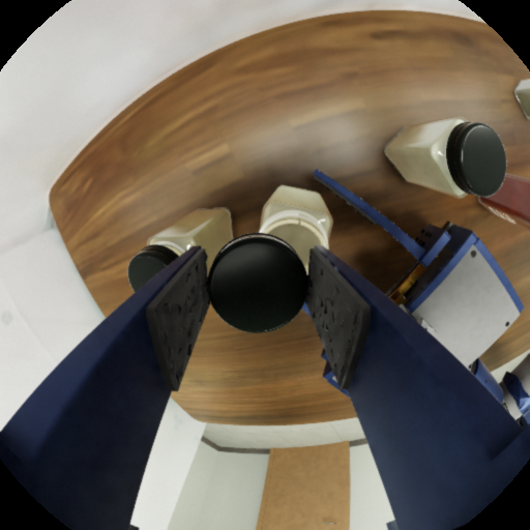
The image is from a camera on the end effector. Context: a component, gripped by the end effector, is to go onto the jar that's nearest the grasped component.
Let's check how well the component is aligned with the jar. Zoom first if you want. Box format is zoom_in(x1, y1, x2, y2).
zoom_in(180, 140, 360, 320)
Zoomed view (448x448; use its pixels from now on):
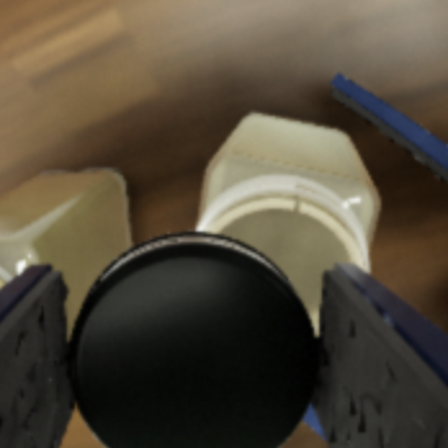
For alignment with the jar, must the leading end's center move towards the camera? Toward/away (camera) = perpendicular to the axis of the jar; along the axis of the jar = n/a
yes
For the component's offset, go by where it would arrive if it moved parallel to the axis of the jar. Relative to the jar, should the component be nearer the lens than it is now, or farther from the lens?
Nearer
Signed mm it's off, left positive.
12 mm
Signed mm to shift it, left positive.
-12 mm
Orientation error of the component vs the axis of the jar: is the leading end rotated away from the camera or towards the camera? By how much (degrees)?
away, 16 deg
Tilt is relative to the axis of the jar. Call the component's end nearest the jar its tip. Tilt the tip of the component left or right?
Right
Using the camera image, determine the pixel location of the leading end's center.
(192, 348)
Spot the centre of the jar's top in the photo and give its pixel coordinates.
(276, 285)
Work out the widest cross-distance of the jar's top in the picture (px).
180 px
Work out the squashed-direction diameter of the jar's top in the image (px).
164 px
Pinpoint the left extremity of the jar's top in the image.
(187, 264)
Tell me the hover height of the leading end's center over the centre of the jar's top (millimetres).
17 mm
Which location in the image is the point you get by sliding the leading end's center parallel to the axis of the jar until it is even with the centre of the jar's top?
(207, 305)
